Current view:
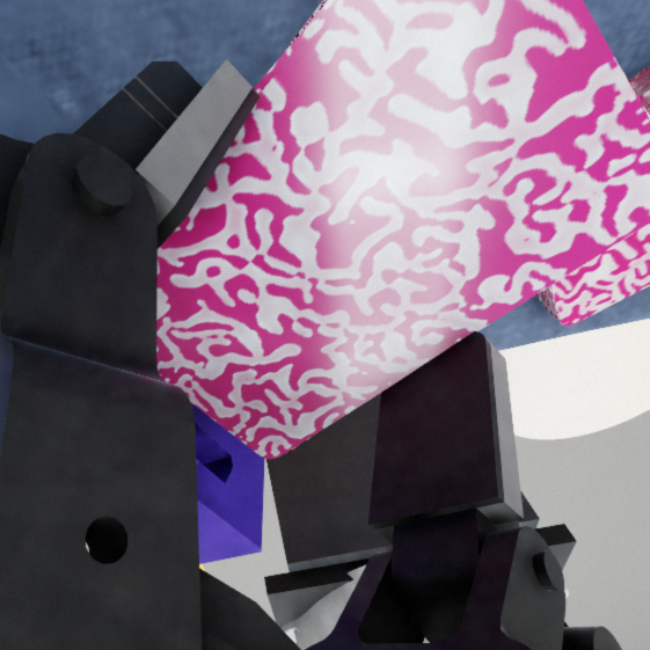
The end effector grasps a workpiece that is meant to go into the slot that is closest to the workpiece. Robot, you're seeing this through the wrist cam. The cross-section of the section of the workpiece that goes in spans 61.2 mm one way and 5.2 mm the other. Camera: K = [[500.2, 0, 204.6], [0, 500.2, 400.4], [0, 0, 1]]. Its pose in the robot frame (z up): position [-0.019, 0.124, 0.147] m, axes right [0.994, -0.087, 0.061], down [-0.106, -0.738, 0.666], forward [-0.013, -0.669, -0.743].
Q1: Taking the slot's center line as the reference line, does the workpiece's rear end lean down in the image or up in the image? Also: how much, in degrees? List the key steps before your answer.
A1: Leading end at (182, 392)
50 mm back along its center line: (360, 233)
If it were straight, that would be at (400, 298)
The difference has a component of 74.9 px up in the image
At about 5.69 px/mm, that's 74.9 / 5.69 = 13.2 mm
Its rear end leans asin(13.2 / 50) = 15° that way, so its leading end points down in the image
Answer: up, 15°
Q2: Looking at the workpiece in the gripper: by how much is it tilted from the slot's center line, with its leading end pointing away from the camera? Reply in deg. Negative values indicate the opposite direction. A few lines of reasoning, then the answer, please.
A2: If it were straight, the workpiece would be seen about 58° from end-on
It's seen about 56° from end-on
Its rear end leans 58 - 56 = 2° closer to the camera, so its leading end points farther from the camera
Answer: 2
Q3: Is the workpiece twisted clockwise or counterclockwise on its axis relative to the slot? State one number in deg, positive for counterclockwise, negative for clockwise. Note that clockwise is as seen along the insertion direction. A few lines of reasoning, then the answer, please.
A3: Across its leading end, its midline runs from (80, 316) to (269, 456)
Matched to the slot, that would run from (75, 326) to (269, 444)
So it's rolled about 8° clockwise
Answer: -8
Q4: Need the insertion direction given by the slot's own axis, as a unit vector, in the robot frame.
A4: [-0.83, -0.51, -0.21]
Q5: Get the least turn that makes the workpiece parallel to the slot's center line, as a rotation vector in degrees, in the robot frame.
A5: [6, -5, -13]
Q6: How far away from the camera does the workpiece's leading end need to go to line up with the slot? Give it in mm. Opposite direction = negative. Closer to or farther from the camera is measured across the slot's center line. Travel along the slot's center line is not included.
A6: -0.1
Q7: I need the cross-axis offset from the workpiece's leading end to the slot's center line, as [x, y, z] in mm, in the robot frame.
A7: [0.0, 0.0, 0.1]
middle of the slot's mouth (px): (154, 404)
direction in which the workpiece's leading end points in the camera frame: [-0.64, 0.54, 0.54]
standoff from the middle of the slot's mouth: 8.7 mm
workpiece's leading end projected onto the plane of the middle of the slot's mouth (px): (154, 404)
